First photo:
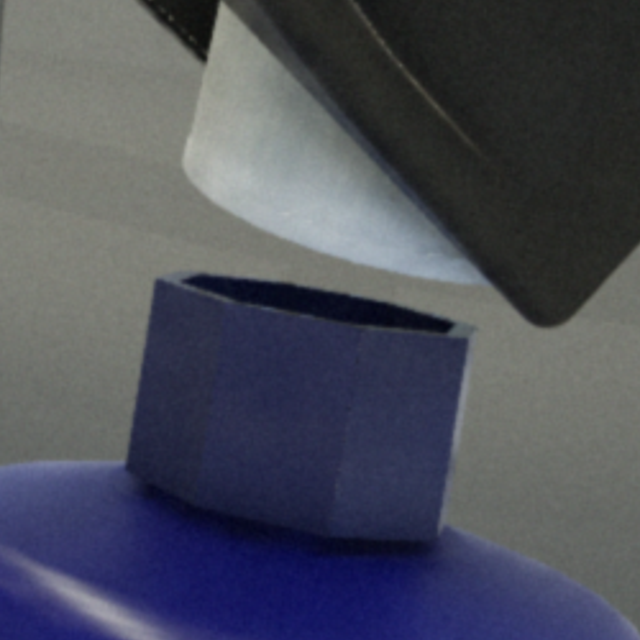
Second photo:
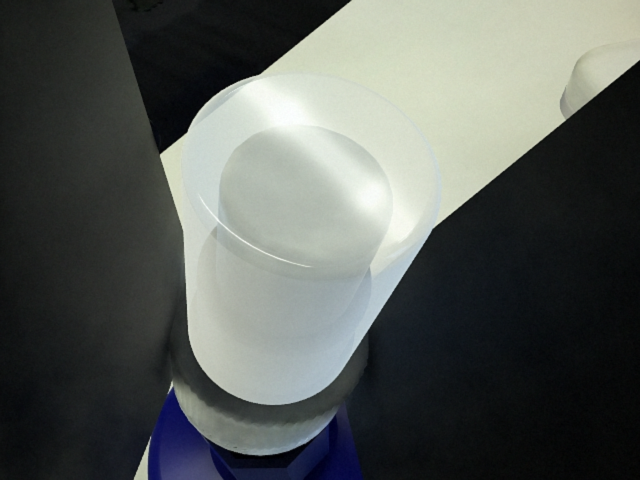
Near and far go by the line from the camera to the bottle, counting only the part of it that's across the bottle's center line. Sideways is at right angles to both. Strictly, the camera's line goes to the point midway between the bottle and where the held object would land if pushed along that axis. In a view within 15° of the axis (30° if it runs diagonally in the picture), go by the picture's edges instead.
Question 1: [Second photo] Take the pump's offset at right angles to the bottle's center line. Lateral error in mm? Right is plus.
2.0 mm
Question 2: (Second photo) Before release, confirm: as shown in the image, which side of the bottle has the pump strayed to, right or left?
Right
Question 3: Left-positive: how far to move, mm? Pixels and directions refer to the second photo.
2.0 mm
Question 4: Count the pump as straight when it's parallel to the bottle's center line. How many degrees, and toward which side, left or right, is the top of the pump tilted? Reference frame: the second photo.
10 degrees, right
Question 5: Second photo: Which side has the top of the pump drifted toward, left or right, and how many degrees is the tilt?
Right, 10°
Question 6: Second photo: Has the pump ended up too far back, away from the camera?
Yes
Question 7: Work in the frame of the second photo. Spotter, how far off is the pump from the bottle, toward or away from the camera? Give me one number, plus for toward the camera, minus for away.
-3.2 mm
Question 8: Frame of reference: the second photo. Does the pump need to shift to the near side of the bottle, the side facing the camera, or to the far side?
near
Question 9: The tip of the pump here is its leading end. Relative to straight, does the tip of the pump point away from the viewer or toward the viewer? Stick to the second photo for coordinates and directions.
away
